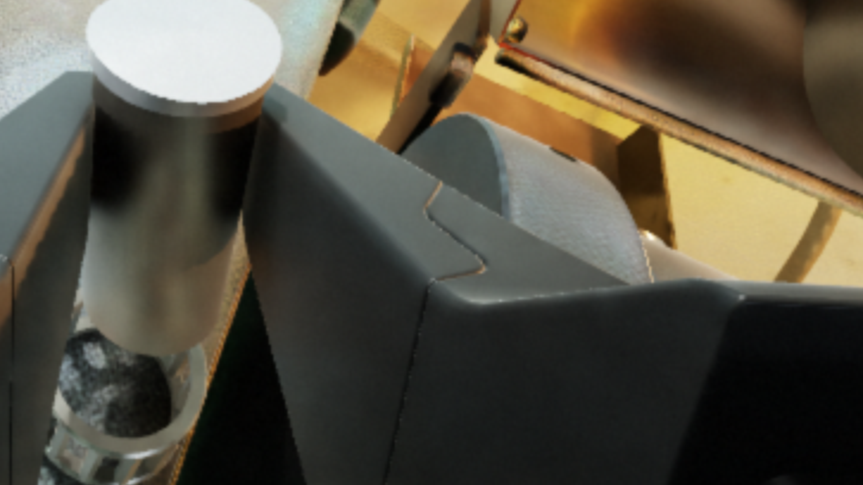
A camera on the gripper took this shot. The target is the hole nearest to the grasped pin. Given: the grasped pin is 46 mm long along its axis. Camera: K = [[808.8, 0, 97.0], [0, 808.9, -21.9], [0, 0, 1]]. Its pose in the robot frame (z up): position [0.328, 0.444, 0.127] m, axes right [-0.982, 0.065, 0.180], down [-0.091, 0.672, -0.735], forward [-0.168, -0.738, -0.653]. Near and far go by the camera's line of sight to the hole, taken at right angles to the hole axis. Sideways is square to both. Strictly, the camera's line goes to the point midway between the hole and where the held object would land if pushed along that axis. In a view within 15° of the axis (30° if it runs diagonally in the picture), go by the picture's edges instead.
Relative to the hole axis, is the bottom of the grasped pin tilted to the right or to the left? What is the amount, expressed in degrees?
right, 11°
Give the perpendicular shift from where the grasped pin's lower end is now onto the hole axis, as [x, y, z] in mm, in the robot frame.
[3.1, 6.2, 0.0]
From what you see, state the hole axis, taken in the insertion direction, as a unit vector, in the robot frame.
[0.00, 0.00, -1.00]
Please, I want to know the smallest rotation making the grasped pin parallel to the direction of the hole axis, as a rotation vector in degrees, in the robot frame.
[-10, -7, 0]
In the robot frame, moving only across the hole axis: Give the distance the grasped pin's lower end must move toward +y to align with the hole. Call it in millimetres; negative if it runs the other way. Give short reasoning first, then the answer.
Move to the right ≈ 0.4 mm, along [-0.87, 0.50, 0.00]
Move away from the viewer ≈ -6.9 mm, along [-0.50, -0.87, 0.00]
y: 0.4 × 0.5 + -6.9 × -0.87 = 6.2 mm
So: 6.2
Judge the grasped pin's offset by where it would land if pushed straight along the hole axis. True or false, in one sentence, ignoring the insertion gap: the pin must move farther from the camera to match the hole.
False, it must not move farther from the camera.
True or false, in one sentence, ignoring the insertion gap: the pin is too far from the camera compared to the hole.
True, it is too far from the camera.
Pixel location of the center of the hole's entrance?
x=123, y=360
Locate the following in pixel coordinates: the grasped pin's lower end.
x=151, y=293
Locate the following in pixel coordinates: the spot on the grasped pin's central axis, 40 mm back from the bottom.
x=178, y=73
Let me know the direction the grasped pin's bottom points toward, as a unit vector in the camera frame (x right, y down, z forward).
[-0.04, 0.84, 0.54]
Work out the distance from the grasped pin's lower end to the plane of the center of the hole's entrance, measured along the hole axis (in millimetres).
7.5 mm
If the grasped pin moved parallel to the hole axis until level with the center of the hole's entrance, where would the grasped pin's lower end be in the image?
x=140, y=317
